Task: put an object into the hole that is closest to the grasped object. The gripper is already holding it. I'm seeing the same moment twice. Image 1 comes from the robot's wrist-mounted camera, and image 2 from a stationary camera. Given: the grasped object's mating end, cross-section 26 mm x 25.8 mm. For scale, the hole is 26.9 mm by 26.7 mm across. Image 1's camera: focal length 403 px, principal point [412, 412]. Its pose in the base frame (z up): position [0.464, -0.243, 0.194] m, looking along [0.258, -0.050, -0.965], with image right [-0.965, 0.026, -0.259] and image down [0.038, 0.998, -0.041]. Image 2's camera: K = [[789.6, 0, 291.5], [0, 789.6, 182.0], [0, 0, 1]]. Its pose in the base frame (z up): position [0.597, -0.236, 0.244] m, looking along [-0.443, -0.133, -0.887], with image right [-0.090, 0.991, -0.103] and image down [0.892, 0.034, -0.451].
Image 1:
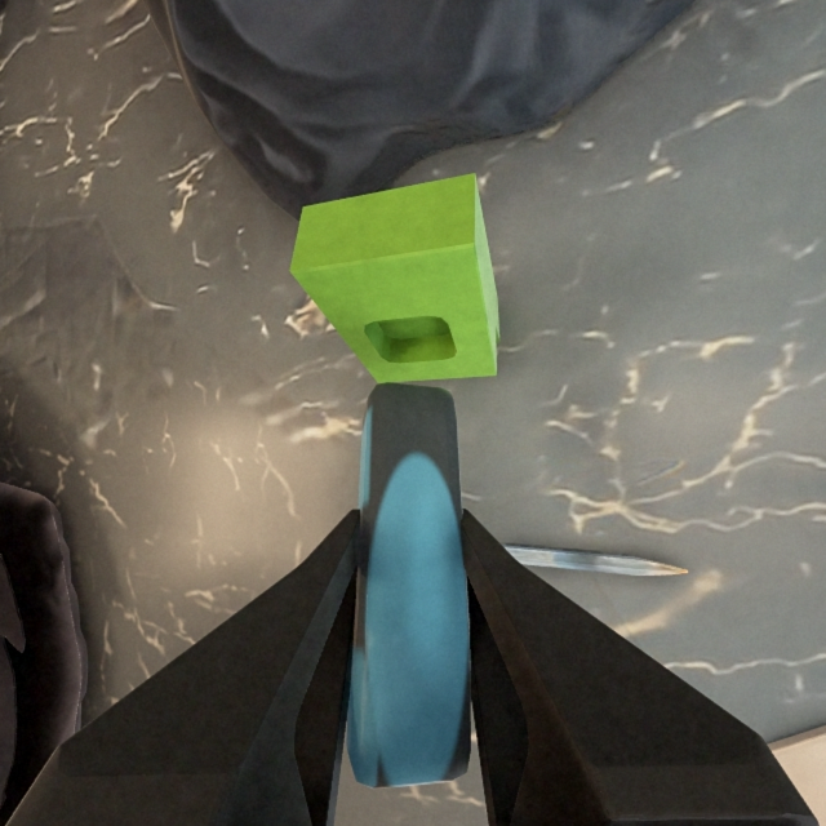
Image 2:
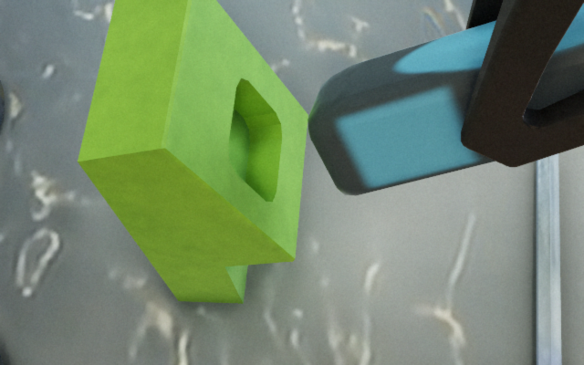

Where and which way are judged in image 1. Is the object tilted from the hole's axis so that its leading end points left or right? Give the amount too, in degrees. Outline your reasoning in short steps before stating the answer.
Leading end at [407, 397]
50 mm back along its center line: [407, 567]
If it were straight, that would be at [395, 568]
The difference has a component of 12.0 px right
At about 3.78 px/mm, that's 12.0 / 3.78 = 3.2 mm
Its tail end leans asin(3.2 / 50) = 4° that way, so its leading end points left
Answer: Left, 4 deg

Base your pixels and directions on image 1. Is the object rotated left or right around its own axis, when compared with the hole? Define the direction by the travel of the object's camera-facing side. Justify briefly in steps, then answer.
Across its leading end, its midline runs from [370, 394] to [442, 401]
Matched to the hole, that would run from [372, 402] to [443, 393]
So it's rolled about 27° right
Answer: Right

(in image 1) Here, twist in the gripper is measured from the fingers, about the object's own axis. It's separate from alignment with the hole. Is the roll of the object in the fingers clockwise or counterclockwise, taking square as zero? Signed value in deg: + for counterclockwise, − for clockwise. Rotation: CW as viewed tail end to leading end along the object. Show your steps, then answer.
Across its leading end, its midline runs from [370, 394] to [442, 401]
Square in the fingers, that would run from [370, 398] to [443, 397]
So it's rolled about 11° clockwise
Answer: -11

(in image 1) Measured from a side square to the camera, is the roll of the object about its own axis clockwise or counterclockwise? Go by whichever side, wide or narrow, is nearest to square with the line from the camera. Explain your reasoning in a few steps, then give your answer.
Across its leading end, its midline runs from [370, 394] to [442, 401]
Square to the camera, that would run from [370, 398] to [443, 397]
So it's rolled about 12° clockwise
Answer: Clockwise

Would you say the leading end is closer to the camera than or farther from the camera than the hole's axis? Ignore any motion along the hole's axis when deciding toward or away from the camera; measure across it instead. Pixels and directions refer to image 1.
Farther

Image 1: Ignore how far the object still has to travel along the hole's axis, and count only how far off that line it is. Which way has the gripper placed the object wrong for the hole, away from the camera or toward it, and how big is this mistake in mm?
Away from the camera, 2.4 mm.

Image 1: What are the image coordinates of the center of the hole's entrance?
[412, 342]

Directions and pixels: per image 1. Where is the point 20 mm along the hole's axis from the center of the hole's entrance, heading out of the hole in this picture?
[408, 398]

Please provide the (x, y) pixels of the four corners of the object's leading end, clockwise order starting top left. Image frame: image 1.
[375, 376], [452, 384], [433, 416], [366, 410]

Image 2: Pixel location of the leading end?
[327, 138]

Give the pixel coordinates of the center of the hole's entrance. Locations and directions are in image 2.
[257, 141]

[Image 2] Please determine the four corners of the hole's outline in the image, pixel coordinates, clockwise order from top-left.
[238, 69], [283, 121], [274, 209], [225, 163]

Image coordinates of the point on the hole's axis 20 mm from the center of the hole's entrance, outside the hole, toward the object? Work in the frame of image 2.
[328, 130]

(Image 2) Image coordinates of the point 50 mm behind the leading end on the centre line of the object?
[527, 82]

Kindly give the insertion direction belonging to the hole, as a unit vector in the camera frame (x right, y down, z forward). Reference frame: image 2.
[-0.90, 0.11, 0.41]

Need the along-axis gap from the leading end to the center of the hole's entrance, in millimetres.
18.9 mm

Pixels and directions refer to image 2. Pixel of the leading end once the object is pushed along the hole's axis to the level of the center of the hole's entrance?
[260, 148]

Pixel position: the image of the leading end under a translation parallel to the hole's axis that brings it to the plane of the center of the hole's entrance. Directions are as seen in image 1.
[410, 345]

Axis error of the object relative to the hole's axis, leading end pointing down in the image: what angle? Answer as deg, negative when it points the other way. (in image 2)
7

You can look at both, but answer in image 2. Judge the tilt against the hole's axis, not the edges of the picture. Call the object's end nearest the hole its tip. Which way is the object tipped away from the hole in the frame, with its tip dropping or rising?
dropping
